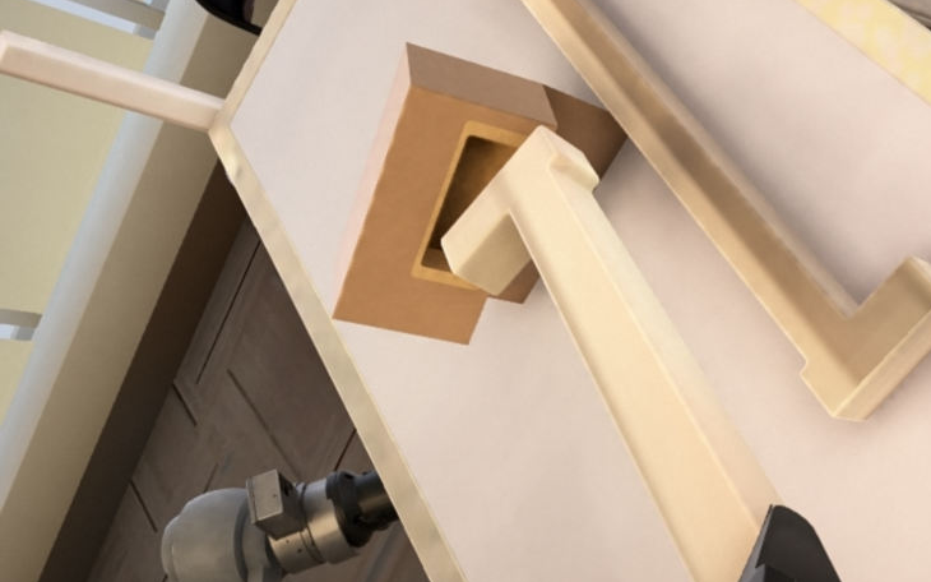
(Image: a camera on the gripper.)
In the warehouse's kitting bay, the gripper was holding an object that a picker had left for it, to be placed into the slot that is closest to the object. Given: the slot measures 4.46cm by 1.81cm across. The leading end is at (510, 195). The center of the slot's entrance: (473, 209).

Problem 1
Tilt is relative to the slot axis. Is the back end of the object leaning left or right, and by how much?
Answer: Right, 7.2°
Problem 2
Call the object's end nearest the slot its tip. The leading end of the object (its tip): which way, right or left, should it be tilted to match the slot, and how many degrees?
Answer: Right, 7.2°
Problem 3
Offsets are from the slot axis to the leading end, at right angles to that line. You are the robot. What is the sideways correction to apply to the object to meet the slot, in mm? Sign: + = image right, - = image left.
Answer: -10.7 mm
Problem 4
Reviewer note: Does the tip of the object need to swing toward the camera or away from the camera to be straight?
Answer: The tip needs to swing 4.0° away from the camera.
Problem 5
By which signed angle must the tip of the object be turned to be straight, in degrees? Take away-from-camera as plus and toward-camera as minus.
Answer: +4.0°
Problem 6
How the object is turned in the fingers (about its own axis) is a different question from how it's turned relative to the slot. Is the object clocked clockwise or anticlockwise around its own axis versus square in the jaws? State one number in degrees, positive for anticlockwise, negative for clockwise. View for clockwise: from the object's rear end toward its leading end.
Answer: -14.6
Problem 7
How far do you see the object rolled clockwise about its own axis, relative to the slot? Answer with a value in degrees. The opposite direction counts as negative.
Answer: 20.2
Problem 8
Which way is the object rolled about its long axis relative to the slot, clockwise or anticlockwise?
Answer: clockwise
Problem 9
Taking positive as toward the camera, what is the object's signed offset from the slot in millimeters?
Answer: +13.0 mm
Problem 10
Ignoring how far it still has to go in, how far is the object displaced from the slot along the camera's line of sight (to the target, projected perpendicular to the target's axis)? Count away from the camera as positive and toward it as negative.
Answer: -13.0 mm
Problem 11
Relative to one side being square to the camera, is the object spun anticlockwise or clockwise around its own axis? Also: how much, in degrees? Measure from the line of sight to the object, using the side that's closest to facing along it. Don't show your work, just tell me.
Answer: 27.2° anticlockwise
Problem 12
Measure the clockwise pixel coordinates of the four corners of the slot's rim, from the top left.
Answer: (468, 133), (529, 150), (478, 278), (419, 265)
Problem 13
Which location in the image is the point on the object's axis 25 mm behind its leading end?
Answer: (536, 247)
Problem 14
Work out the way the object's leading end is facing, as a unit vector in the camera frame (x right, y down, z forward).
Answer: [-0.36, -0.54, 0.76]
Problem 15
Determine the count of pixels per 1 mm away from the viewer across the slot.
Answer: 3.0
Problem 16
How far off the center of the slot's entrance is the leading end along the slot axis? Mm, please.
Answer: 19.3 mm
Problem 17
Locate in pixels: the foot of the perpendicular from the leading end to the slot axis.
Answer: (480, 244)
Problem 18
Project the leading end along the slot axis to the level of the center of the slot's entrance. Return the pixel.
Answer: (502, 162)
